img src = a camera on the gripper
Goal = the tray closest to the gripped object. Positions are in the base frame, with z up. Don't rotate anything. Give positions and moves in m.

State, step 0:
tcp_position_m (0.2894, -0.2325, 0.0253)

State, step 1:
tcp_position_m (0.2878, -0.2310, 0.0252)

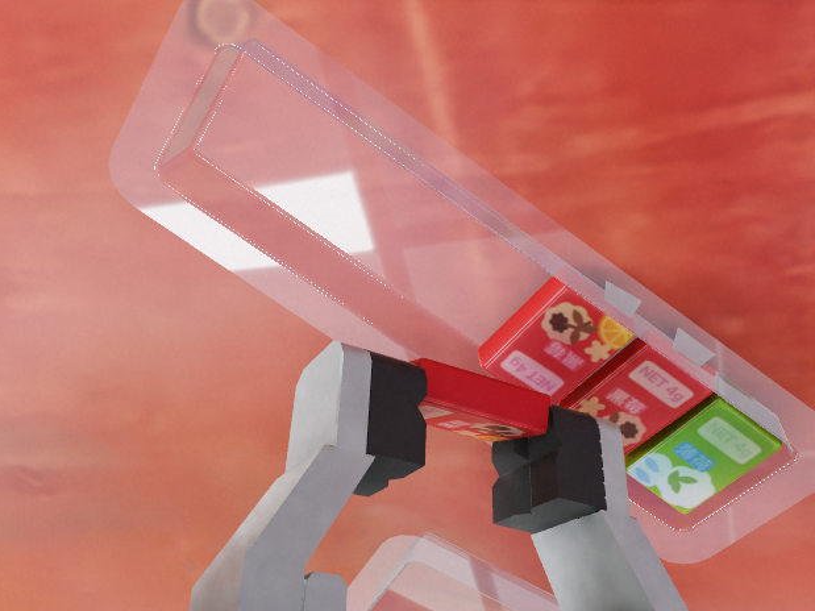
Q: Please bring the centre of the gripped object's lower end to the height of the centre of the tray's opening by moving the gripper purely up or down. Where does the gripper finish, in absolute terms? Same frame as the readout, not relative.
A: (0.2878, -0.2310, 0.0126)
